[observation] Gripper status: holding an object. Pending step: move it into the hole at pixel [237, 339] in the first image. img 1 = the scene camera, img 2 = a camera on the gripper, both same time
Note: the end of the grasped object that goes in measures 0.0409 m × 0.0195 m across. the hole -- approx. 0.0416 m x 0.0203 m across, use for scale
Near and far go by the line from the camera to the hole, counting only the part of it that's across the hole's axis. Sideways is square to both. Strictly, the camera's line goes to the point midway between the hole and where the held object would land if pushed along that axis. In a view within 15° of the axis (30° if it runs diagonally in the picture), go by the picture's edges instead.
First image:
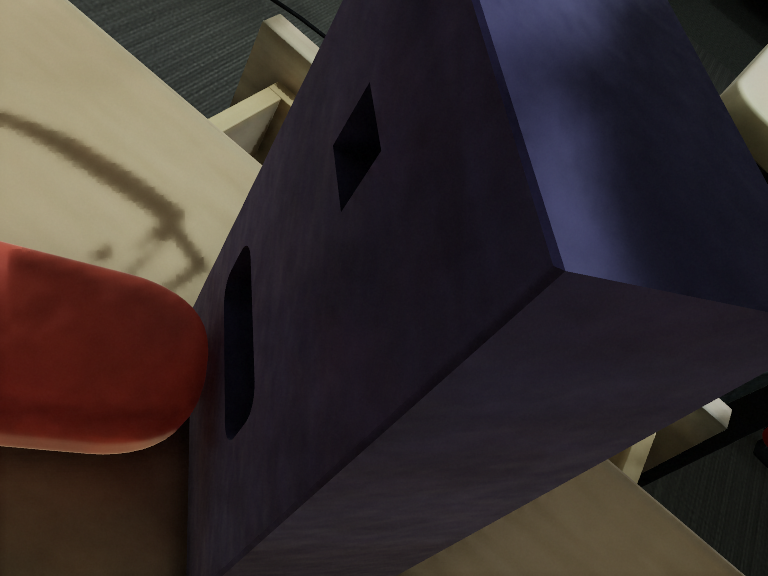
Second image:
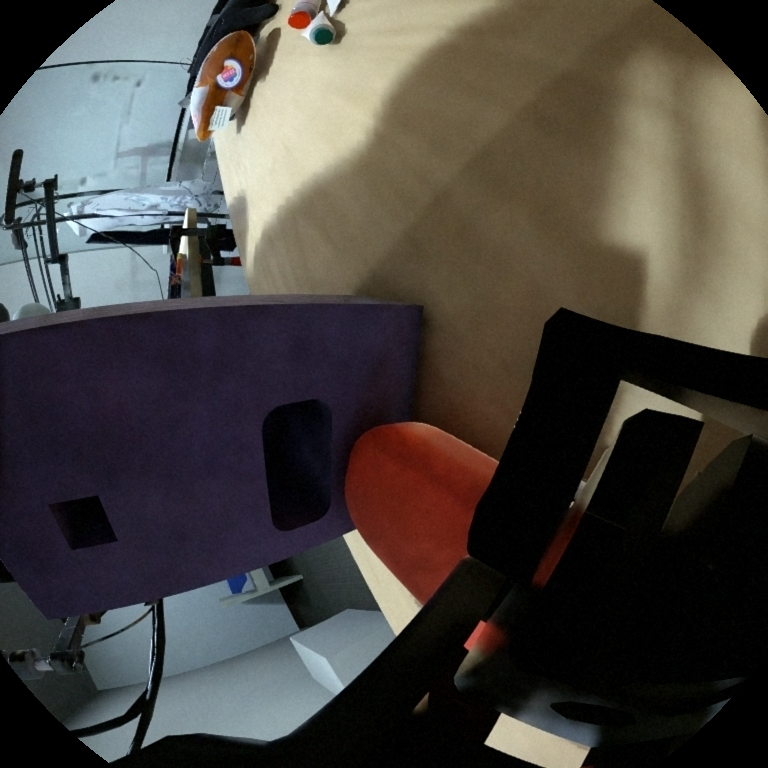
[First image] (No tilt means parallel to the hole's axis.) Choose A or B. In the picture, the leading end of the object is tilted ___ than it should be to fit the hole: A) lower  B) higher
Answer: A
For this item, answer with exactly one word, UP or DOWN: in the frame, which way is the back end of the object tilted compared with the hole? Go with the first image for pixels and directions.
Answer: UP
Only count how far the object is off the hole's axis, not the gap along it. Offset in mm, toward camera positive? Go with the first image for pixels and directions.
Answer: -19.7 mm
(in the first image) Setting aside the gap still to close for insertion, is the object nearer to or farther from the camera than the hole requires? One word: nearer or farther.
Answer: farther
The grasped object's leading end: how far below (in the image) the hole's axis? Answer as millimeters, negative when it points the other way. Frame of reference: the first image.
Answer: 9.1
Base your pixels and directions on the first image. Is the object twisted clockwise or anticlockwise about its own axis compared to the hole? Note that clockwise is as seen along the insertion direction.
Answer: Clockwise
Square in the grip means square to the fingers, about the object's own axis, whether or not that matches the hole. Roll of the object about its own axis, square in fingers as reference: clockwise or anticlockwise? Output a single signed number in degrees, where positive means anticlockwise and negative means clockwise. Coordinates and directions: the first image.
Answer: 0
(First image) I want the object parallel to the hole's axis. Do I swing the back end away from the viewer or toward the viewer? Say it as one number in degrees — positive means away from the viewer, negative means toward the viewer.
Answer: 0
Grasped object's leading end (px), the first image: (199, 376)
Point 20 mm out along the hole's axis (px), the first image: (141, 327)
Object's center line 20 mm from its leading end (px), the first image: (111, 360)
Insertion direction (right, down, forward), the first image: [0.89, 0.15, 0.43]
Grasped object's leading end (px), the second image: (367, 460)
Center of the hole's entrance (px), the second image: (300, 471)
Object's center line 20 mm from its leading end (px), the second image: (410, 498)
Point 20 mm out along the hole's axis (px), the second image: (339, 512)
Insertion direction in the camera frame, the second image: [-0.64, -0.29, 0.71]
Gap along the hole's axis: 2.7 mm
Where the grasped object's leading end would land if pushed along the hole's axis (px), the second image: (362, 457)
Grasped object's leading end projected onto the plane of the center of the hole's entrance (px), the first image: (210, 377)
